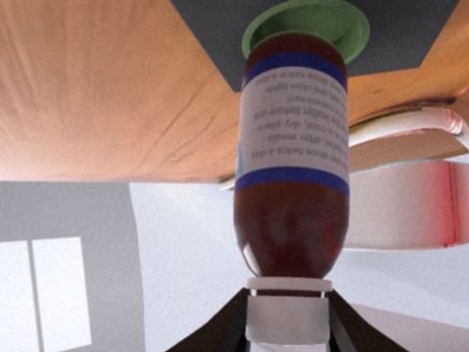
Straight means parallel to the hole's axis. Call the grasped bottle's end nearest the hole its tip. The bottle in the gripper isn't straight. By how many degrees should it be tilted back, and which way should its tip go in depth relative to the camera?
15.2°, tip toward the camera
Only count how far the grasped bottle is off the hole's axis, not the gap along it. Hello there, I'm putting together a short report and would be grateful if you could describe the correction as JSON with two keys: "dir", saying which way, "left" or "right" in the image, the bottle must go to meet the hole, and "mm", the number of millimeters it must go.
{"dir": "right", "mm": 5}
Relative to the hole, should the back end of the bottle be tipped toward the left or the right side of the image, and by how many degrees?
Toward the right side, 4.8 degrees
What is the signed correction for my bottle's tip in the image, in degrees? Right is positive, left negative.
-4.8°
